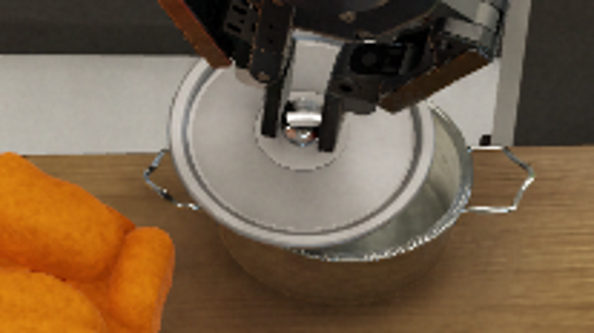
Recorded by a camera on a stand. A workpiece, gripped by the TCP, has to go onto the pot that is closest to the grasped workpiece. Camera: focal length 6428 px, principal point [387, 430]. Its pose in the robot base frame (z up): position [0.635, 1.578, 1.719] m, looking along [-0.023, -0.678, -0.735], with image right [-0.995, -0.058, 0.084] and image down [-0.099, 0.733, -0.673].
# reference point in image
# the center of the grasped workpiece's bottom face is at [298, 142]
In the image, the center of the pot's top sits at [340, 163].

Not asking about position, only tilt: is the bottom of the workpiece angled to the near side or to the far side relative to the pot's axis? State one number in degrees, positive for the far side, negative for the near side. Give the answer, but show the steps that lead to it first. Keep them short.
If it were straight, the workpiece would be seen about 45° from end-on
It's seen about 33° from end-on
Its back end leans 45 - 33 = 12° to the near side, so its bottom points to the far side
=> 12
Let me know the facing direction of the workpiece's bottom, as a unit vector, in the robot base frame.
[-0.01, -0.22, -0.98]
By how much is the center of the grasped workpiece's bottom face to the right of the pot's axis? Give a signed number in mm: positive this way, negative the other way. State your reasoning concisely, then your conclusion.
Bottom at [298, 142], pot at [340, 163]
Gap along the axis ≈ 16.2 mm
Pushed straight on, it lands at [294, 173]
Its miss has a component of 44.3 px left
Scale that way ≈ 2.7 px/mm
Offset = 44.3 / 2.7 = 16.4 mm
=> -16.4
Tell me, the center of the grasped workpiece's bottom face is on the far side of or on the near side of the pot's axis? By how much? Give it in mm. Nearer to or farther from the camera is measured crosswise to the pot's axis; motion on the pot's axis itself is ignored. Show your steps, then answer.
Bottom at [298, 142], pot at [340, 163]
Gap along the axis ≈ 16.2 mm
Pushed straight on, it lands at [294, 173]
Its miss has a component of 14.8 px to the near side
Scale that way ≈ 1.91 px/mm
Offset = 14.8 / 1.91 = 7.7 mm
=> near side, 7.7 mm
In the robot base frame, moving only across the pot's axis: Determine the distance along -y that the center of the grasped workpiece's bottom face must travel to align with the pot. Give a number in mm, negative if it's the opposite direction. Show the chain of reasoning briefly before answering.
Move right ≈ 16.4 mm, along [-1.00, 0.01, 0.00]
Move to the far side ≈ 7.7 mm, along [-0.01, -1.00, 0.00]
y: 16.4 × 0.01 + 7.7 × -1.0 = -7.5 mm
=> 7.5
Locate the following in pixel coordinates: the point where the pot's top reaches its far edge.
[350, 69]
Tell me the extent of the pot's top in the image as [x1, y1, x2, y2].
[207, 69, 474, 260]
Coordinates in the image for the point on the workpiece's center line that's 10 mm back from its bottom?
[299, 127]
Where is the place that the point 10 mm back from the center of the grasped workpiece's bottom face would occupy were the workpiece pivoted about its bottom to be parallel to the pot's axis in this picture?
[300, 123]
